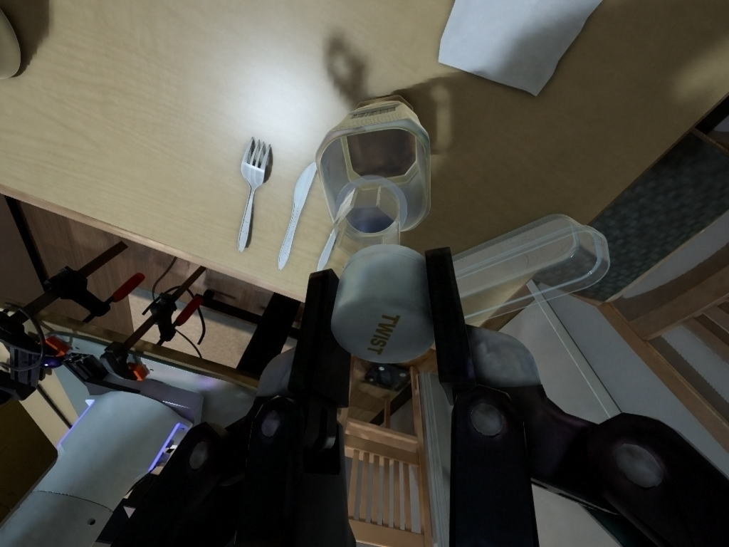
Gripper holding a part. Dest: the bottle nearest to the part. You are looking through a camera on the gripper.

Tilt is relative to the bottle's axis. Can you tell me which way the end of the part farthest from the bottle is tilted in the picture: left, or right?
Left
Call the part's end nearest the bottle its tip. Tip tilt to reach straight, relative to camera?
3° away from the camera.
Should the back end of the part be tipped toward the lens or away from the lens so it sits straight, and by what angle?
Toward the lens, 3°
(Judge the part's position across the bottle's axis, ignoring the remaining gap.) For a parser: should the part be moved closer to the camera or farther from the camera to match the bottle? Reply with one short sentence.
It should be moved closer to the camera.
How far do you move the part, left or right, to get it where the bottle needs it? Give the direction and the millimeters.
8 mm left
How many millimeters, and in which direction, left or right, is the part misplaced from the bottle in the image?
8 mm, right
